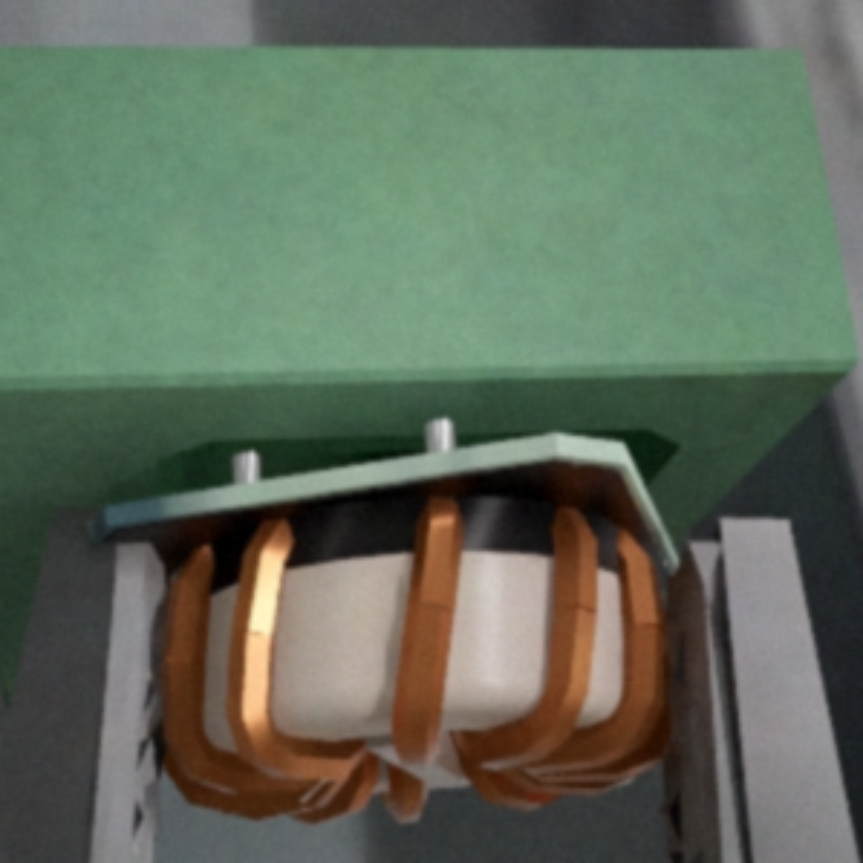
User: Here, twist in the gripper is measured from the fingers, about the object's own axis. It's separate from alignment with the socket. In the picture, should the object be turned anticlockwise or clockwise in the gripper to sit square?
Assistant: clockwise

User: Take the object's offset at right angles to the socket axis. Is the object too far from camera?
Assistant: No

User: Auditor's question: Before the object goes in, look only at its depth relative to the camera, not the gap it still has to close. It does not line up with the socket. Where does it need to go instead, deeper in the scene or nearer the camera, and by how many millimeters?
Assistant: Deeper in the scene, 12.0 mm

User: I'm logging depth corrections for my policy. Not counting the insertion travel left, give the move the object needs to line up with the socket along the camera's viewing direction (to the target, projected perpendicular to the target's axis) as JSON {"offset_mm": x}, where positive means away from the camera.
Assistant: {"offset_mm": 12.0}

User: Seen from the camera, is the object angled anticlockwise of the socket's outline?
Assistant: Yes

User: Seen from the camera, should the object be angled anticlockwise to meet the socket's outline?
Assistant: No
